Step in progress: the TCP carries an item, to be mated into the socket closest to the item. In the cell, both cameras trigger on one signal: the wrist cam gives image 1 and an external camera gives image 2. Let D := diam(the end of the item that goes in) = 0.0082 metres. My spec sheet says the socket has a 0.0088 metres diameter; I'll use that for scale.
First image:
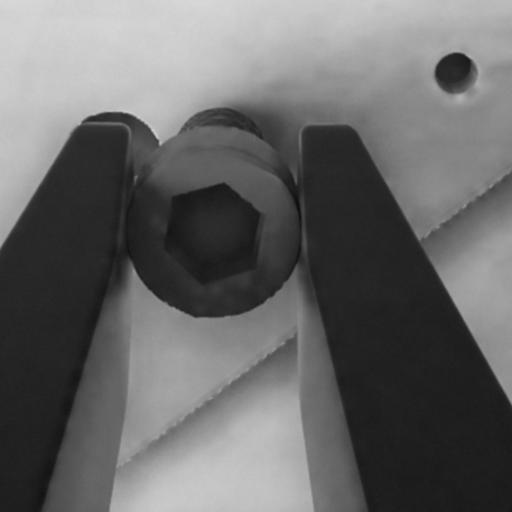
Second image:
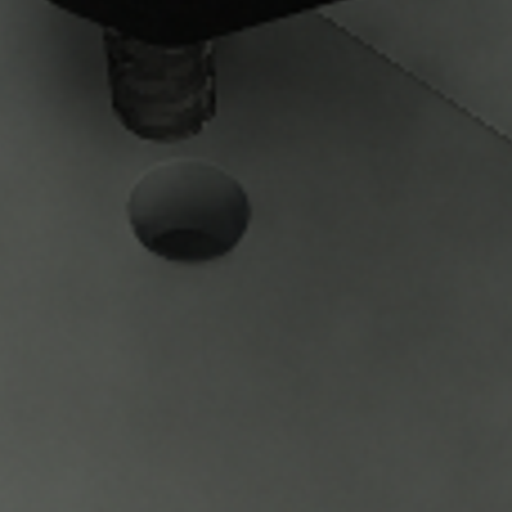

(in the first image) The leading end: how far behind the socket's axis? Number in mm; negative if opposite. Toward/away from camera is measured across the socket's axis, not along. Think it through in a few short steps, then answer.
The first image: leading end at (219, 151), socket at (113, 160)
The second image: leading end at (164, 104), socket at (188, 207)
Let g be the gap along the axis, d the offset away from the first image's camera, and s the offset to the right in the first image
s ≈ 9.2 mm
In the first image it looks -3.7 mm out along the axis: 0.29 g + 0.95 d - 0.1 s = -3.7
In the second image it looks 8.0 mm out along the axis: 0.58 g - 0.07 d + 0.81 s = 8.0
Solving: g = 0.6 mm, d = -3.1 mm
So: -3.1

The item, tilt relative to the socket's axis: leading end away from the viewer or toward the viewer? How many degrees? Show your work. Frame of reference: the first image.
If it were straight, the item would be seen about 16° from end-on
It's seen about 12° from end-on
Its rear end leans 16 - 12 = 4° toward the viewer, so its leading end points away from the viewer
So: 4 deg away

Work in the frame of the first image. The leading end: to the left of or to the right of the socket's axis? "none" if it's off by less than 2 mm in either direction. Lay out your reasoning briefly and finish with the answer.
Leading end at (219, 151), socket at (113, 160)
Gap along the axis ≈ 0.5 mm
Pushed straight in, it lands at (219, 150)
Its miss has a component of 101.8 px to the right
Scale that way ≈ 11.04 px/mm
Offset = 101.8 / 11.04 = 9.2 mm
So: right

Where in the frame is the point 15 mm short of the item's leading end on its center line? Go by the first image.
(216, 191)

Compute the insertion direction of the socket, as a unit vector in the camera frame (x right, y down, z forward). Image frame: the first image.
[0.05, -0.16, 0.99]

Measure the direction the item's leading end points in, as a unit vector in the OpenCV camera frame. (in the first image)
[0.04, -0.10, 0.99]

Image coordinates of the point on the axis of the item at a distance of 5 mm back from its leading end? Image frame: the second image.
(160, 61)

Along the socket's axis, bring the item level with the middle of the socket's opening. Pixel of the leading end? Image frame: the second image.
(164, 108)

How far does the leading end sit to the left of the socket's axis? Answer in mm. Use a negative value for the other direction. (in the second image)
2.1

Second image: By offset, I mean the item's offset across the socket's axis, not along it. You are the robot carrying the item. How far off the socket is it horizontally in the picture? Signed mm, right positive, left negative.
-2.1 mm
